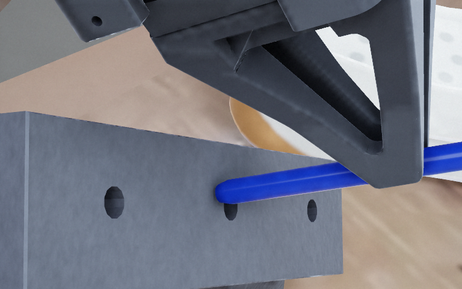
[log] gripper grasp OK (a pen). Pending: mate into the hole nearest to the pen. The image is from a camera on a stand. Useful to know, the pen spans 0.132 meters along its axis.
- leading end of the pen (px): (220, 193)
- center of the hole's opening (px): (230, 207)
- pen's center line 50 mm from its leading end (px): (364, 171)
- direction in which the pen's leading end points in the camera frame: [-0.84, 0.16, 0.52]
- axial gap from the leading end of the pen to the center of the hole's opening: 0.001 m
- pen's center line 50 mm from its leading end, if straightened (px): (367, 188)
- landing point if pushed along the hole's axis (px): (217, 193)

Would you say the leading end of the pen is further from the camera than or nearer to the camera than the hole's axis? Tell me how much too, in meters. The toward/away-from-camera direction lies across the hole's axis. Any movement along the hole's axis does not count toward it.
nearer, 0.008 m

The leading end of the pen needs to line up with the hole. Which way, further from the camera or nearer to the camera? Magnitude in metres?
further, 0.008 m

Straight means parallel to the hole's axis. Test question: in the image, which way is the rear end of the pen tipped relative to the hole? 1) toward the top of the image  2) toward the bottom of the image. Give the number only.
1

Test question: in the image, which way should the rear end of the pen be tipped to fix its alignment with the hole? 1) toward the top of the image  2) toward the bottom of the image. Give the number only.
2

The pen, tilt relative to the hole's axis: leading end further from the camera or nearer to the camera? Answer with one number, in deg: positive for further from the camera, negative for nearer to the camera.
1.2
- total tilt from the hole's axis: 5.7°
